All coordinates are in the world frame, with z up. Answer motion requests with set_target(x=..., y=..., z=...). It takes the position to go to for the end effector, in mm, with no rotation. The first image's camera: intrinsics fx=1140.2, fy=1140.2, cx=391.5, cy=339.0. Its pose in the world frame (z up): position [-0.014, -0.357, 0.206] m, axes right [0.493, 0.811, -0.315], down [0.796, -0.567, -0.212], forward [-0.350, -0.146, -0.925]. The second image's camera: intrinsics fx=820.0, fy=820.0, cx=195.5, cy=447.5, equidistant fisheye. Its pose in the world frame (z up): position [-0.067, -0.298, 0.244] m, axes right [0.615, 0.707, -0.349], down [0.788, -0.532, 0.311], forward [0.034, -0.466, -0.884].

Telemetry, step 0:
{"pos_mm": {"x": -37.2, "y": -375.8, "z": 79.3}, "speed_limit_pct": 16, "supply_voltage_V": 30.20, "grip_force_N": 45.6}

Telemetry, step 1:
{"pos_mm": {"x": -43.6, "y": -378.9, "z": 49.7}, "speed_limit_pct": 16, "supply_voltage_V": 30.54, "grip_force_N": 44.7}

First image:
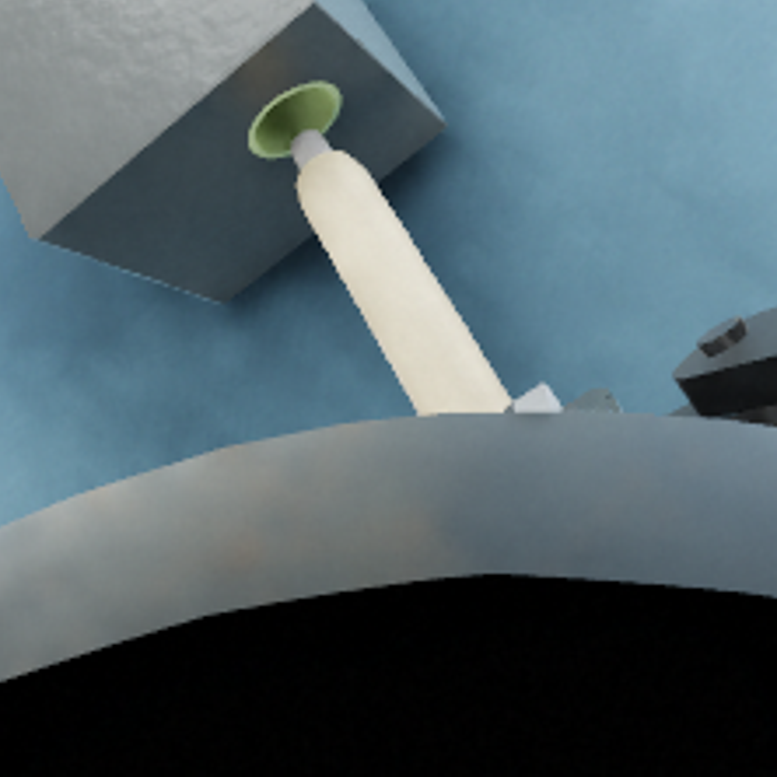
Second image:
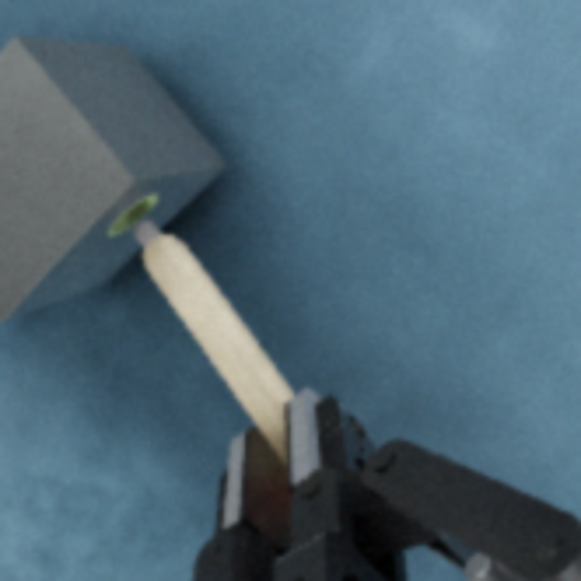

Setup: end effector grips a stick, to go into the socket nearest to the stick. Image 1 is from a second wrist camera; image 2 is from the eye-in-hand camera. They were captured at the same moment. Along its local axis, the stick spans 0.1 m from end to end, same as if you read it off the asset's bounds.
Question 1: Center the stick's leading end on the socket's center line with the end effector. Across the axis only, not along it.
set_target(x=-43.6, y=-378.2, z=51.5)

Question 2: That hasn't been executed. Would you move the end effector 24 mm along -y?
set_target(x=-43.6, y=-402.9, z=49.7)

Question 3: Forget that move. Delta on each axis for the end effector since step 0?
{"x": -6.4, "y": -3.1, "z": -29.6}

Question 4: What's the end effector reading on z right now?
49.7 mm
